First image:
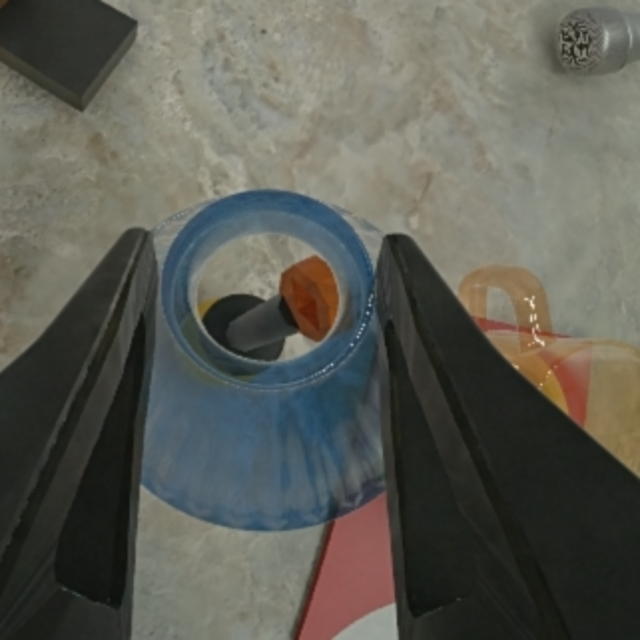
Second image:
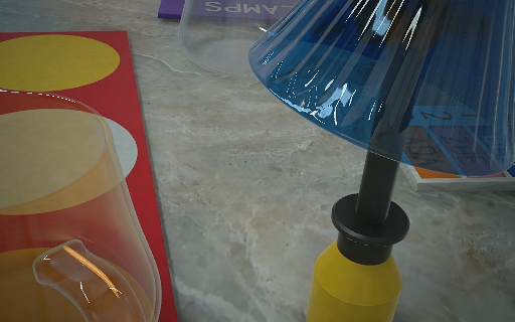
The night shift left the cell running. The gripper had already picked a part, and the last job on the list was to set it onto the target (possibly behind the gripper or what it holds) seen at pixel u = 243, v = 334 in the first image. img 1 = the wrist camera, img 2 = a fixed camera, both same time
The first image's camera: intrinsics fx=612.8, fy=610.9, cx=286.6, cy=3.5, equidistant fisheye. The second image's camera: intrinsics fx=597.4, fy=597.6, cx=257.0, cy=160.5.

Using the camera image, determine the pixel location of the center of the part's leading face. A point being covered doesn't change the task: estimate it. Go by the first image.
[266, 356]

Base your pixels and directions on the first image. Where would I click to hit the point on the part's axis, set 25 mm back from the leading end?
[266, 341]

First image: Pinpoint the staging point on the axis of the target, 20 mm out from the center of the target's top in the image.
[257, 327]

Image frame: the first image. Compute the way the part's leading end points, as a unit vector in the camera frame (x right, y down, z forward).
[-0.03, 0.65, 0.76]

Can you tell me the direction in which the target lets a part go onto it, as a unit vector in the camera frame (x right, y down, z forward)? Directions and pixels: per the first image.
[-0.27, 0.58, 0.77]

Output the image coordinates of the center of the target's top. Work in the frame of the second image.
[371, 214]

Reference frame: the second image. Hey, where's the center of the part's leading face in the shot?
[379, 98]

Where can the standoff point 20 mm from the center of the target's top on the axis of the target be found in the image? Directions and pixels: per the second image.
[381, 169]

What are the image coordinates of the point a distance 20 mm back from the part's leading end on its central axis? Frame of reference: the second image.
[403, 45]

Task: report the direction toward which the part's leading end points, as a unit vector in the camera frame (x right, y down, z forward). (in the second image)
[-0.31, 0.83, 0.46]

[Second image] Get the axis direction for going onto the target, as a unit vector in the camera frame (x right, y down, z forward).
[-0.07, 0.84, 0.53]

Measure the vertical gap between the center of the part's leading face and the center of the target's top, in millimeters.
42.4

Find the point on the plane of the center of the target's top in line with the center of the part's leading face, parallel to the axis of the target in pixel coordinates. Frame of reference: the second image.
[359, 197]

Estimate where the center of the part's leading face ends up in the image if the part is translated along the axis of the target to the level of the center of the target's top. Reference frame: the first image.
[235, 363]

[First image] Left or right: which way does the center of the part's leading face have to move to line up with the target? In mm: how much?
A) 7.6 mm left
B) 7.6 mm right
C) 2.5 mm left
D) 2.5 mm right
D

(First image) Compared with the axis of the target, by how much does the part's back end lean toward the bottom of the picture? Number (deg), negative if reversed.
-4

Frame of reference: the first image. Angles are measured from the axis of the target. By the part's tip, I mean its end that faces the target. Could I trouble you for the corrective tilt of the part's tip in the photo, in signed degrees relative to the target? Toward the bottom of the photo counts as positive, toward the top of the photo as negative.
-4°

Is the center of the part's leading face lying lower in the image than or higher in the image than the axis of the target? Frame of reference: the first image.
lower

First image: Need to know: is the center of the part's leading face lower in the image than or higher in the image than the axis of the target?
lower

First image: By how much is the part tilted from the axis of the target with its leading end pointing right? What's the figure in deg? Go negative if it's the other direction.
+14

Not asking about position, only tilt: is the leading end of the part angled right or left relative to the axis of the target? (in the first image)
right

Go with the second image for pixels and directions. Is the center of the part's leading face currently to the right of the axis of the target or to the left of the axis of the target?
left

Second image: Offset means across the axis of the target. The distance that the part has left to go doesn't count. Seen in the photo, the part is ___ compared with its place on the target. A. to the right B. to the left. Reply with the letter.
B
